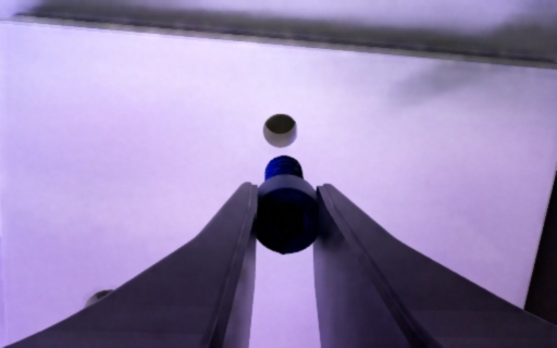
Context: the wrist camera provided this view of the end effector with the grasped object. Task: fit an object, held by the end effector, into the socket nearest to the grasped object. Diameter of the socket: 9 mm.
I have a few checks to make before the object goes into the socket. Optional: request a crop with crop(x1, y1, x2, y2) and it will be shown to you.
crop(220, 110, 370, 260)
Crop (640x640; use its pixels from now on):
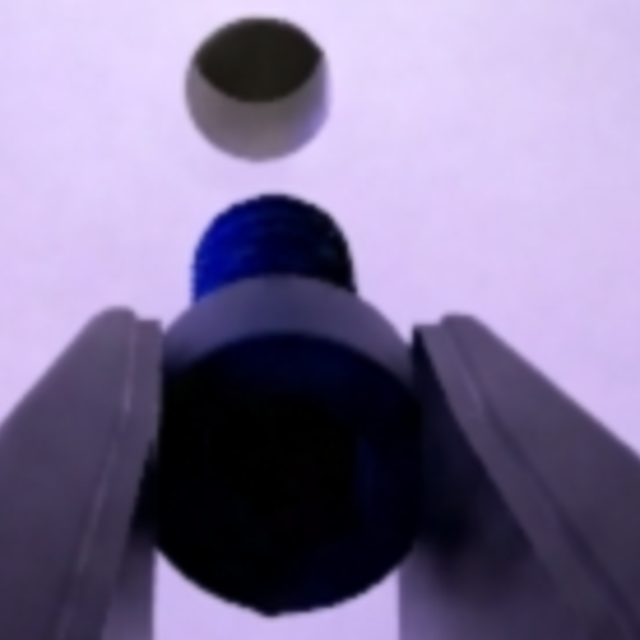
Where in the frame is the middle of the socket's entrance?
[260, 89]
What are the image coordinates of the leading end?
[272, 267]
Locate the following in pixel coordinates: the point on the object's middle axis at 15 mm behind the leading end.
[275, 369]
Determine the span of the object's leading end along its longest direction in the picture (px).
161
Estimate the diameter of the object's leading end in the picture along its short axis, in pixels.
151
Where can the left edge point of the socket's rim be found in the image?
[186, 89]
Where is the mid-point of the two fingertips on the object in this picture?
[267, 380]
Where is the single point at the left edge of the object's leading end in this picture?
[191, 267]
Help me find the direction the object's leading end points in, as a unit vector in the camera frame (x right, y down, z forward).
[0.00, -0.32, 0.95]
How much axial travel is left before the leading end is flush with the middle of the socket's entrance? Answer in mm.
Hard to tell when looking along the axis: probably 16 to 34 mm. A side view would settle it.
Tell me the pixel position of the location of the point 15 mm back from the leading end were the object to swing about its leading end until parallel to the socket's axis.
[278, 368]
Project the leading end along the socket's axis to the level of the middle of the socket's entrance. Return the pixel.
[263, 114]
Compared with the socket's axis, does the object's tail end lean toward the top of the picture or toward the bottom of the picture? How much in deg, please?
0°
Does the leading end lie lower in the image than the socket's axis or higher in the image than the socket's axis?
lower
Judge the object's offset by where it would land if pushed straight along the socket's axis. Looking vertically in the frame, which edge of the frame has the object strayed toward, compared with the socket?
The bottom edge
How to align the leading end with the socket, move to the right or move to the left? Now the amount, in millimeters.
0.2 mm left
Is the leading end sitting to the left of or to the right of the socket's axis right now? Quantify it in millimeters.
0.2 mm right
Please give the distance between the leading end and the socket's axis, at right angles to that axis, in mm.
1.6
